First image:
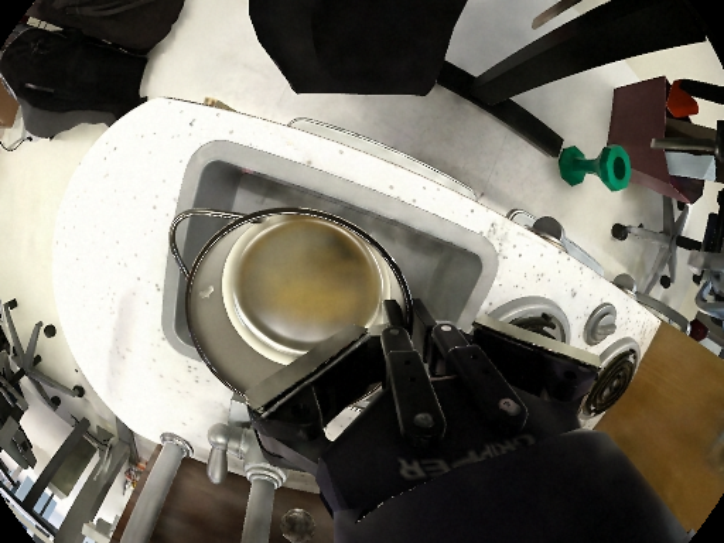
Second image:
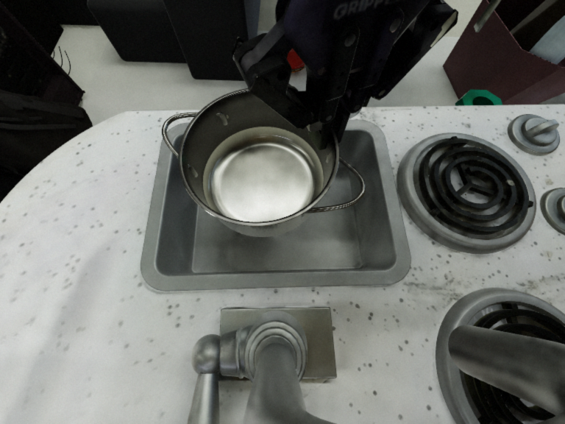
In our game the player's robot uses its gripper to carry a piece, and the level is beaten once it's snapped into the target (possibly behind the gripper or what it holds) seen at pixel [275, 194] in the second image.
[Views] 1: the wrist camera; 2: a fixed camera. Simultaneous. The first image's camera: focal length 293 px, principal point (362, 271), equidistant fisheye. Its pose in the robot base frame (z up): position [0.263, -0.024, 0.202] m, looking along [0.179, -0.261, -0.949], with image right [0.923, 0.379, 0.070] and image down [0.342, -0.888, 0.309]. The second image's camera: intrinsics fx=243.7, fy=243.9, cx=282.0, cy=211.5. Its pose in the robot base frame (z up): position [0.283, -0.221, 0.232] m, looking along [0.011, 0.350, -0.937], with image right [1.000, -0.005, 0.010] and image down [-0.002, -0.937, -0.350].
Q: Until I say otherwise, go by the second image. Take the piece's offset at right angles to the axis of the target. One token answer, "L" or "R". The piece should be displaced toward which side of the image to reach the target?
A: R

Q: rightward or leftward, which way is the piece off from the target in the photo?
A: leftward

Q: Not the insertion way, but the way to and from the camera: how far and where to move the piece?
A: 11.6 mm closer to the camera
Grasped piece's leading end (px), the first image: (306, 289)
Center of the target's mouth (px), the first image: (316, 305)
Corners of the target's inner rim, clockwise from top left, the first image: (205, 155), (488, 259), (406, 409), (172, 338)
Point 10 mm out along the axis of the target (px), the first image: (315, 310)
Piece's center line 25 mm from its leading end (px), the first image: (302, 303)
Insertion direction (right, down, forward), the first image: [-0.07, -0.31, 0.95]
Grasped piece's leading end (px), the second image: (264, 183)
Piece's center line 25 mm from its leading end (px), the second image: (263, 171)
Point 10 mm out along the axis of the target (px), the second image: (274, 190)
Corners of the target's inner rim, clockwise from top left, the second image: (174, 132), (371, 129), (398, 269), (152, 275)
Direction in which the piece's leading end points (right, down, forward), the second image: [0.00, 0.34, 0.94]
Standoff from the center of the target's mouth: 3.0 mm
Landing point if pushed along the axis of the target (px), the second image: (264, 184)
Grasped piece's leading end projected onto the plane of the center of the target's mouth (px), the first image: (307, 287)
